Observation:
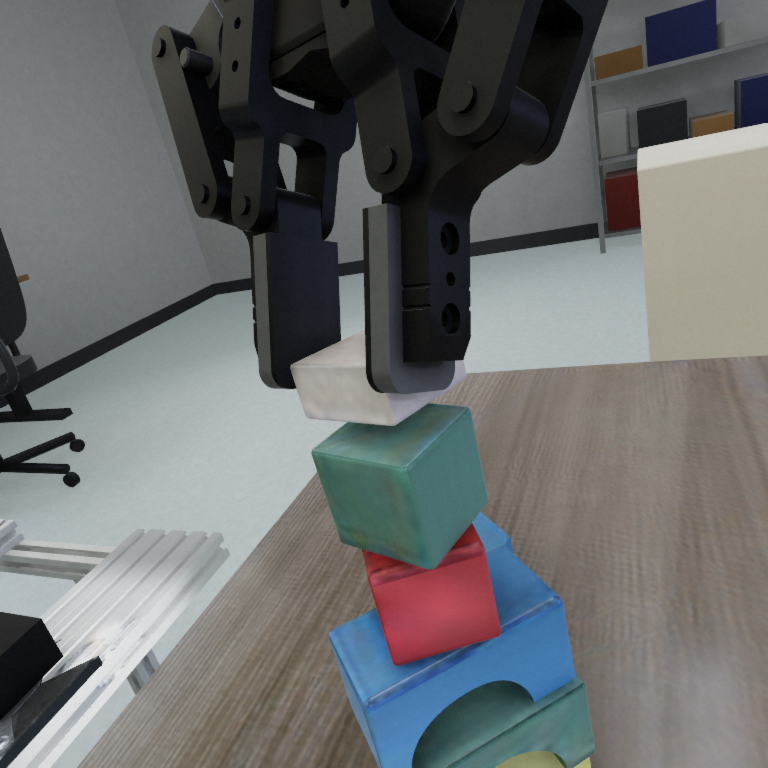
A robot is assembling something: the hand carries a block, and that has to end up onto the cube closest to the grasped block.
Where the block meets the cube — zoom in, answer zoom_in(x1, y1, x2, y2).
zoom_in(290, 190, 590, 490)
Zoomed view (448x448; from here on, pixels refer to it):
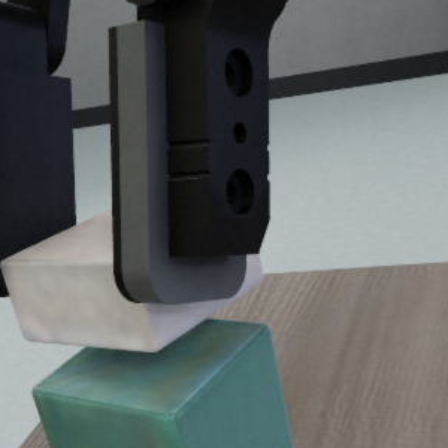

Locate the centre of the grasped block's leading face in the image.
(144, 312)

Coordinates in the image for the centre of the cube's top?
(149, 354)

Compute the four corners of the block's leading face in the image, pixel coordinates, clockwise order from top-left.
(22, 342), (132, 279), (267, 281), (160, 355)

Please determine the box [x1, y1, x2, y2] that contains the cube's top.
[23, 307, 273, 416]

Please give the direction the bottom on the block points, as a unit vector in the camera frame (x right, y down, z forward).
[0.25, 0.93, 0.29]

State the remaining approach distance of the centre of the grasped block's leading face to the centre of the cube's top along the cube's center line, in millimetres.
5.1 mm

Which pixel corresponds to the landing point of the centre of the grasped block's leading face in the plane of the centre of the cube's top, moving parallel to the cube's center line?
(150, 339)

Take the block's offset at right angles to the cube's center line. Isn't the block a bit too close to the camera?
No

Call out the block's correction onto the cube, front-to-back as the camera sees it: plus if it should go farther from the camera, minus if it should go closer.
-5.6 mm

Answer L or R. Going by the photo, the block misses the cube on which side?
R

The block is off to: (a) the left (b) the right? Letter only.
b

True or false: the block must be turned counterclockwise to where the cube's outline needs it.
True

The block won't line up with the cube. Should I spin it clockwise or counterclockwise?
Spin it 3° counterclockwise.

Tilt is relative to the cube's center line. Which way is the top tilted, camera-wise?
Away from the camera.

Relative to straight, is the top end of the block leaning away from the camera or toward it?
It leans 5 degrees away from the camera.
